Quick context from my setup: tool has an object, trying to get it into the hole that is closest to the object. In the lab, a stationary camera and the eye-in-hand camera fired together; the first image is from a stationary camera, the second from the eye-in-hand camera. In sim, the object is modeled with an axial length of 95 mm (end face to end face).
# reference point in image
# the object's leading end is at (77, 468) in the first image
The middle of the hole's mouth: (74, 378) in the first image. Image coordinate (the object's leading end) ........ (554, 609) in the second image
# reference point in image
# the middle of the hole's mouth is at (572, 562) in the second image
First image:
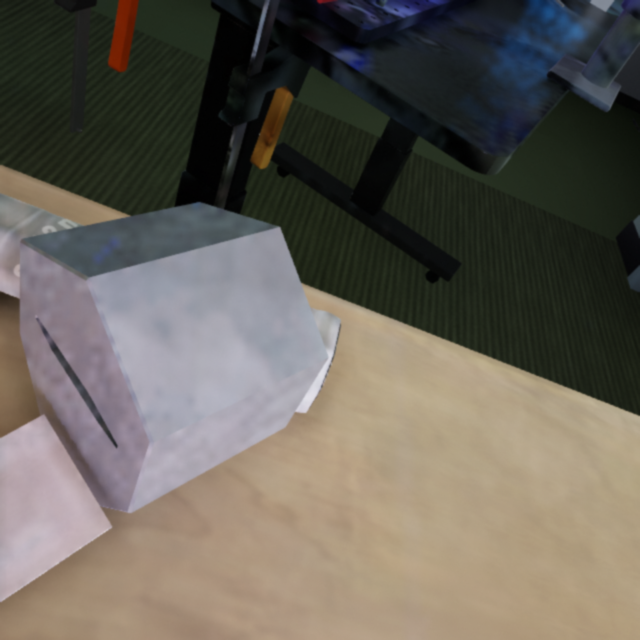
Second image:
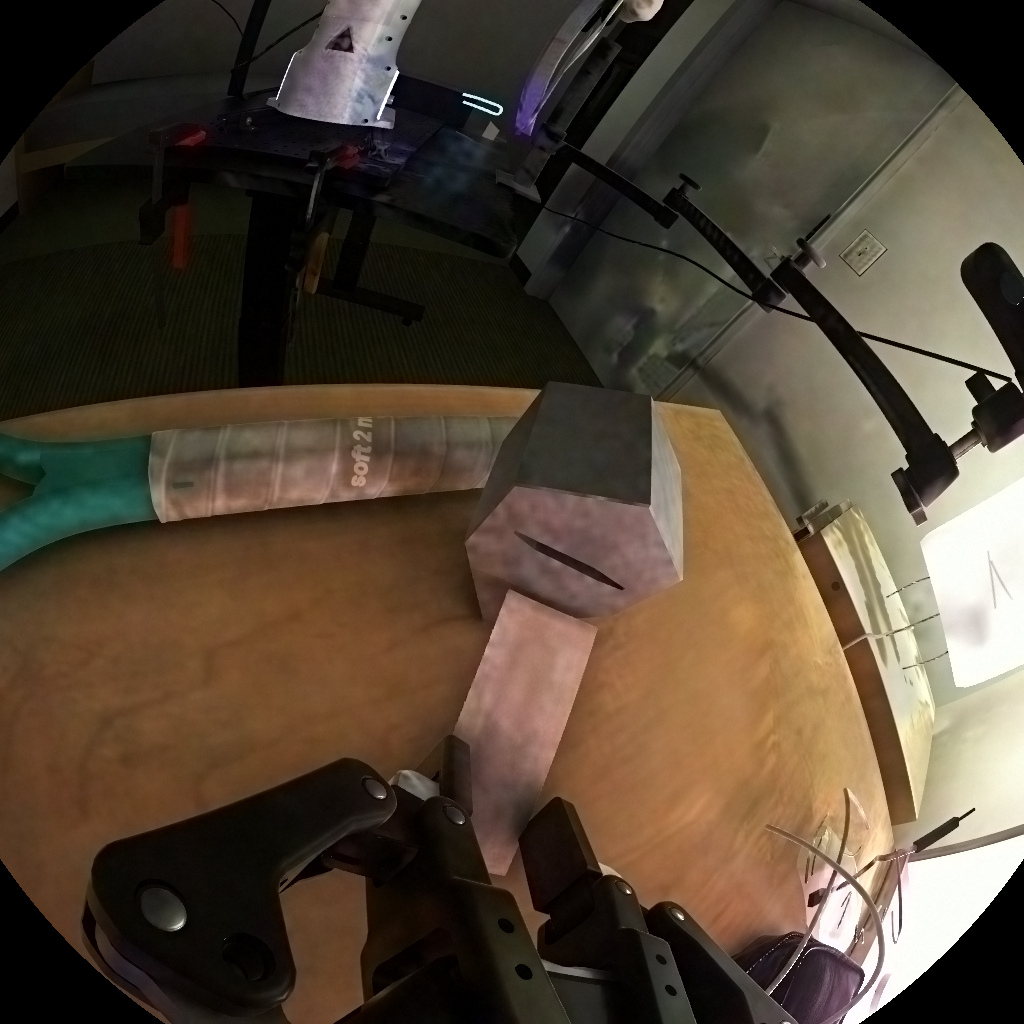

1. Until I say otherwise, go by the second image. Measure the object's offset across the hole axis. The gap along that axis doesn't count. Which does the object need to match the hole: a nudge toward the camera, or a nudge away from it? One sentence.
It needs a nudge toward the camera.

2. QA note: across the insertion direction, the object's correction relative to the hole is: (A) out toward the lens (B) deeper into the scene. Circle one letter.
A

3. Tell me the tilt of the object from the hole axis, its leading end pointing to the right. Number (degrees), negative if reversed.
6.5

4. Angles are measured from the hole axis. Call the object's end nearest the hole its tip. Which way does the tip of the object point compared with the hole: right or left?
Right

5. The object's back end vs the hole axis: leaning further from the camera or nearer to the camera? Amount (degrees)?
14.1 deg further

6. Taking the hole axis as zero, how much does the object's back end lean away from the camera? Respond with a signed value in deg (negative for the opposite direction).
14.1
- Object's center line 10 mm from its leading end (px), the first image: (37, 492)
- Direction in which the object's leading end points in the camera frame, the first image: [0.77, -0.47, 0.43]
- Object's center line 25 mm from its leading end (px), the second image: (530, 678)
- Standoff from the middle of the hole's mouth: 2.5 mm
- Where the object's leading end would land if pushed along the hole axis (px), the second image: (556, 602)
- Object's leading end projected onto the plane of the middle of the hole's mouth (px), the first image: (87, 463)

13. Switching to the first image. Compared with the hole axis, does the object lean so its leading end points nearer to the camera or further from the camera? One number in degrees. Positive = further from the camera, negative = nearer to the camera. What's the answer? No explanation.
-13.6

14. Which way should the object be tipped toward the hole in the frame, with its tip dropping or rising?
dropping

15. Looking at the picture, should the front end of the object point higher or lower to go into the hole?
lower
